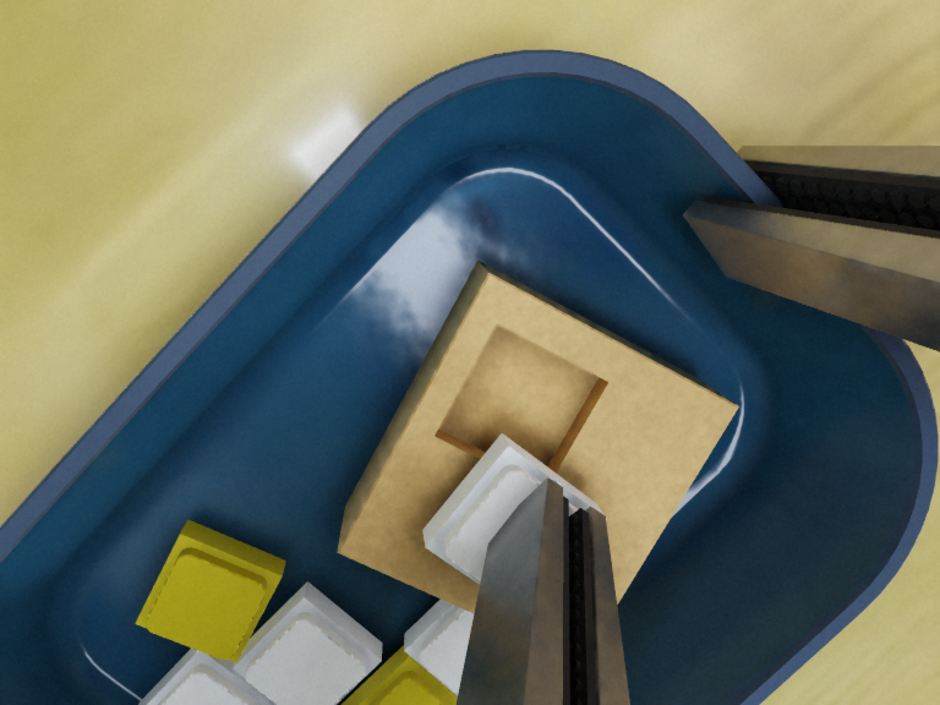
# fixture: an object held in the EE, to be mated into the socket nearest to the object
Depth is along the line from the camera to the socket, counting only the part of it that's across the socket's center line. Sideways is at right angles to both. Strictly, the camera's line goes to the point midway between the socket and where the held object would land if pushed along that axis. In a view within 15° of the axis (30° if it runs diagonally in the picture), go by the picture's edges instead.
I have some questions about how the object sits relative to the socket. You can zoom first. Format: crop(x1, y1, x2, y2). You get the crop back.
crop(240, 155, 790, 705)
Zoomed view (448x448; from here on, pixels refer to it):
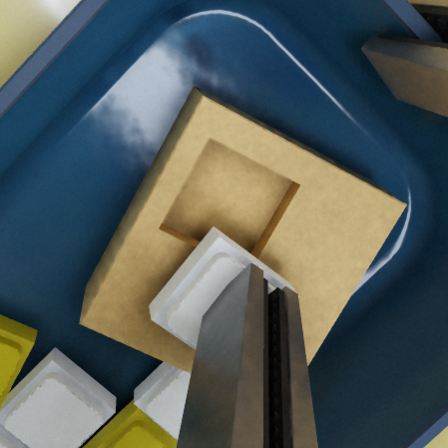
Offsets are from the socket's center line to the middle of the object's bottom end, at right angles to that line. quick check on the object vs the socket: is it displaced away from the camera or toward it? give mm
away from the camera, 21.4 mm
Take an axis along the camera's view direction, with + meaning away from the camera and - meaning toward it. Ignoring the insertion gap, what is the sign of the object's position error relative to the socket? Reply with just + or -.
+
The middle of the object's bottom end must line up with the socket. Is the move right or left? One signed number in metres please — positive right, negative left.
0.0126
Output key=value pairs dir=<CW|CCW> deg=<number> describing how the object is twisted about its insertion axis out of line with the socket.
dir=CW deg=10
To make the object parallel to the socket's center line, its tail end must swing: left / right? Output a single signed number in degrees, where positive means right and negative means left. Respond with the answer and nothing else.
-2
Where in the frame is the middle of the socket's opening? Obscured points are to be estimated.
(229, 206)
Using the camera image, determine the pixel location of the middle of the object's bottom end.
(220, 294)
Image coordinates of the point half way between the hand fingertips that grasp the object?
(250, 307)
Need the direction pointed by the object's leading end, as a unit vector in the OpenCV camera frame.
[-0.12, -0.21, 0.97]
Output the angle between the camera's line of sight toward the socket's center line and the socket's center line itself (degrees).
19 degrees
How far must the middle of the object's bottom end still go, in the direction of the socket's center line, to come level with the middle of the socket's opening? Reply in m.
0.0104 m
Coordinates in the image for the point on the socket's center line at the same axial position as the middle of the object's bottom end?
(234, 216)
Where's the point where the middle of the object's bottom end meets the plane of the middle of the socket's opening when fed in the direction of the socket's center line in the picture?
(216, 280)
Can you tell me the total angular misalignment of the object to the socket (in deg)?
2 degrees
